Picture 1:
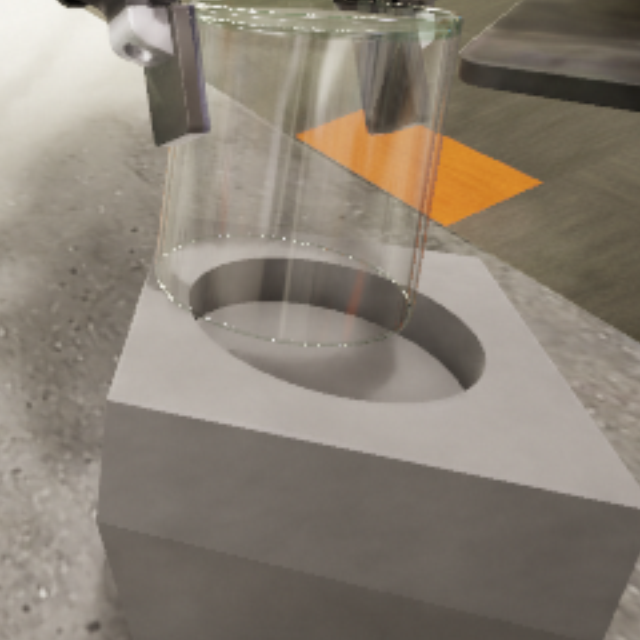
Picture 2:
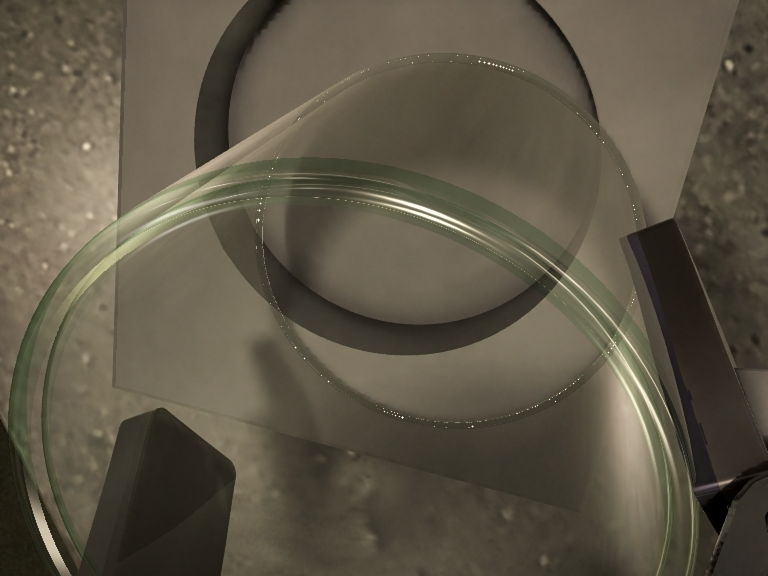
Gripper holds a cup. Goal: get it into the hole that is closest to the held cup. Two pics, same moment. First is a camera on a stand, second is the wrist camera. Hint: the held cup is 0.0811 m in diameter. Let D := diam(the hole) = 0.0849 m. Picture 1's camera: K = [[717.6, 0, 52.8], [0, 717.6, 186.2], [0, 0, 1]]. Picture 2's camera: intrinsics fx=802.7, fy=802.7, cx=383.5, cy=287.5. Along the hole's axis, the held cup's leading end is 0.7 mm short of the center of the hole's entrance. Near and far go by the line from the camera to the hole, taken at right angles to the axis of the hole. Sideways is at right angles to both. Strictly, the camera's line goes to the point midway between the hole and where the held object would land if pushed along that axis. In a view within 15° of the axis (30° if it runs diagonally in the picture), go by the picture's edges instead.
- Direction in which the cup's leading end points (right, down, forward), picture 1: [-0.03, 0.95, 0.32]
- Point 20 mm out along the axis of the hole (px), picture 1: [340, 258]
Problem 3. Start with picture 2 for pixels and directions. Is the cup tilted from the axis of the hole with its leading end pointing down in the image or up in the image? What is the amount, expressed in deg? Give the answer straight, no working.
Up, 1 degree
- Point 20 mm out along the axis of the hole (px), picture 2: [361, 187]
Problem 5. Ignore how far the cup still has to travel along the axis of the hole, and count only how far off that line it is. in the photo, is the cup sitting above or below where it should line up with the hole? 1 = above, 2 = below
2
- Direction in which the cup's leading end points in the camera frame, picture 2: [0.21, -0.35, 0.91]
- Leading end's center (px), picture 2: [442, 254]
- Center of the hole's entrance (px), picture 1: [328, 317]
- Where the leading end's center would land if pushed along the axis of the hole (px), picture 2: [442, 253]
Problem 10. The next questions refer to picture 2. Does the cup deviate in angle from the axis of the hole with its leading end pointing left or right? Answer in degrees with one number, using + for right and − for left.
-1
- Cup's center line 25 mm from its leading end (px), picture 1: [287, 214]
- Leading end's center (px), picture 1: [277, 284]
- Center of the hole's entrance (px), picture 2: [386, 165]
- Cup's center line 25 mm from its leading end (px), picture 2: [422, 298]
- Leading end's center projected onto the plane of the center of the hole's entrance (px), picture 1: [277, 286]
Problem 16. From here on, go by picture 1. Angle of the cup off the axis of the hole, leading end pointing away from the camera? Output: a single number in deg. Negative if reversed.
0
